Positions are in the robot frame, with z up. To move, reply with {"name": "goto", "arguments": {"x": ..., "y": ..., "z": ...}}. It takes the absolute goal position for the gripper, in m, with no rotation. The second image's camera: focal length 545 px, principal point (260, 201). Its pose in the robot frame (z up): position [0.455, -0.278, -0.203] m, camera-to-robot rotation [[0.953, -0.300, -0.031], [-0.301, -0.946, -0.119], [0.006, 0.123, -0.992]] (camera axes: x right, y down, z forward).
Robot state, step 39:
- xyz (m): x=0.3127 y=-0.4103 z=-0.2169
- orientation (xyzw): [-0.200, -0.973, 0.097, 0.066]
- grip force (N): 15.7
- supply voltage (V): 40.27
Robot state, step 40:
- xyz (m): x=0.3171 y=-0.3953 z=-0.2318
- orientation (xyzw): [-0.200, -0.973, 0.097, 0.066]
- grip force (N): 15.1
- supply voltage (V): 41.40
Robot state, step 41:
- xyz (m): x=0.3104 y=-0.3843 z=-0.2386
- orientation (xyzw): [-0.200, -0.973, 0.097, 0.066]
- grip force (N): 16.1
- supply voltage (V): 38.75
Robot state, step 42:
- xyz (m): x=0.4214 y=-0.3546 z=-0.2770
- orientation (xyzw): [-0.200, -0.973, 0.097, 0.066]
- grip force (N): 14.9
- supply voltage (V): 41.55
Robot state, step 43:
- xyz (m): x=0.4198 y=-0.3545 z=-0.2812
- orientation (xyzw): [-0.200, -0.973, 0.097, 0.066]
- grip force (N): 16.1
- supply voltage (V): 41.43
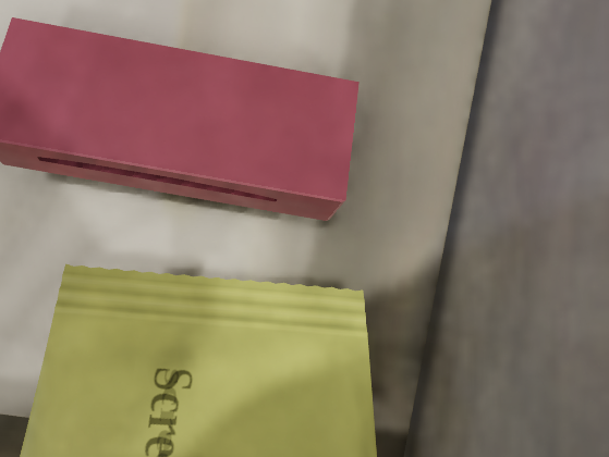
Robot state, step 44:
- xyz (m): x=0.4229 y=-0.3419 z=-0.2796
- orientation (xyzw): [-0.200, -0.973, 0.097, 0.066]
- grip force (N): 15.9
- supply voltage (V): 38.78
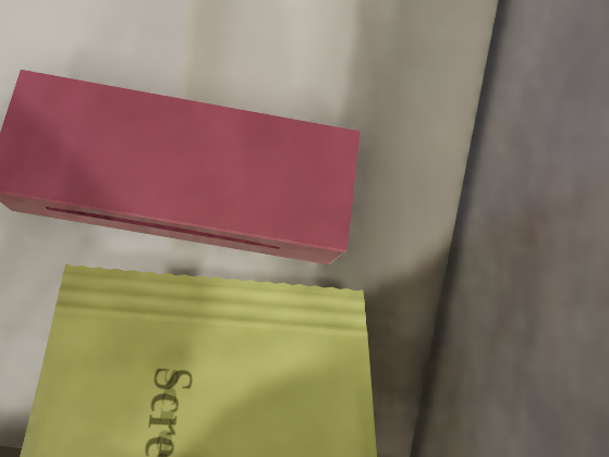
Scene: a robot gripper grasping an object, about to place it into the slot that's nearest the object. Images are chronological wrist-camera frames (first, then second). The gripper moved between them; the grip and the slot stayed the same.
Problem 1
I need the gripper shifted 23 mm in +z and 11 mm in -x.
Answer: {"name": "goto", "arguments": {"x": 0.4119, "y": -0.3419, "z": -0.2566}}

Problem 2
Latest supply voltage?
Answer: 38.78 V
